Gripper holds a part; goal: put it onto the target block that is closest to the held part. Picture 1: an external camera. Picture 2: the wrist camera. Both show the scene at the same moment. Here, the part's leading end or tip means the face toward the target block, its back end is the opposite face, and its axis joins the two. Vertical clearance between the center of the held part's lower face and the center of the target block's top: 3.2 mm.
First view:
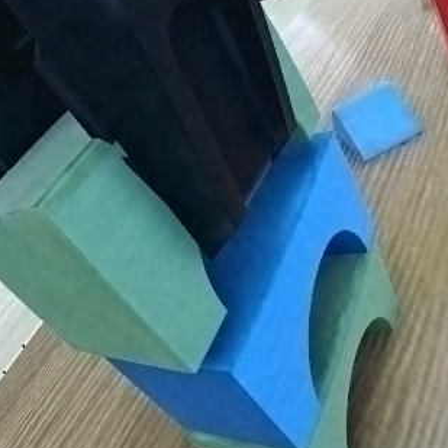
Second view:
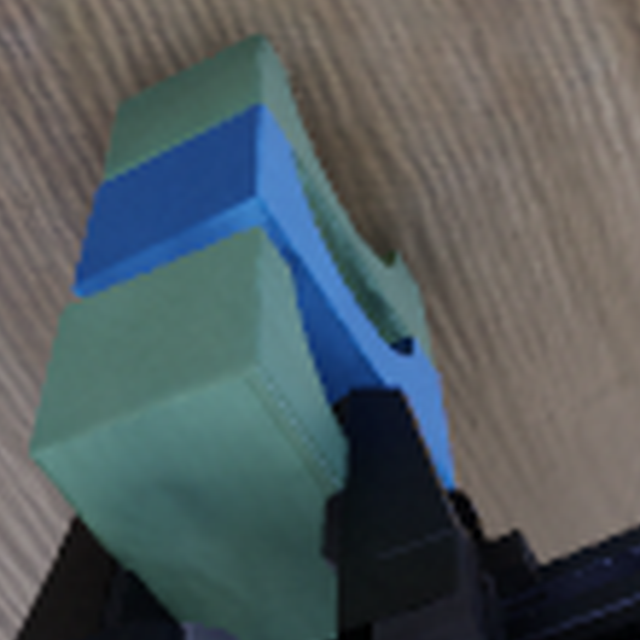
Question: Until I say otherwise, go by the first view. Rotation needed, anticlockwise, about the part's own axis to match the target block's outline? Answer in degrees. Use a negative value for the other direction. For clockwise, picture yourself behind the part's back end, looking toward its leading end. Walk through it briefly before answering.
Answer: Across its leading end, its midline runs from x=126, y=362 to x=264, y=128
Matched to the target block, that would run from x=130, y=363 to x=261, y=130
So it's rolled about 2° clockwise
=> +2

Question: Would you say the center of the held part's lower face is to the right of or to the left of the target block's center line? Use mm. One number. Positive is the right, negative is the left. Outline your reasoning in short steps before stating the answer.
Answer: Leading end at x=209, y=223, target block at x=227, y=229
Gap along the axis ≈ 3.2 mm
Pushed straight on, it lands at x=217, y=235
Its miss has a component of 11.6 px to the left
Scale that way ≈ 5.33 px/mm
Offset = 11.6 / 5.33 = 2.2 mm
=> -2.2
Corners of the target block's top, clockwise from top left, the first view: x=223, y=151, x=334, y=125, x=231, y=373, x=96, y=355
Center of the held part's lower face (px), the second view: x=268, y=425
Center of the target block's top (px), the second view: x=273, y=399
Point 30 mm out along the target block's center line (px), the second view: x=270, y=548
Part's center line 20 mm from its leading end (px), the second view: x=266, y=524
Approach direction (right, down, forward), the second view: [0.03, -0.36, 0.93]
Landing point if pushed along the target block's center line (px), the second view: x=268, y=410
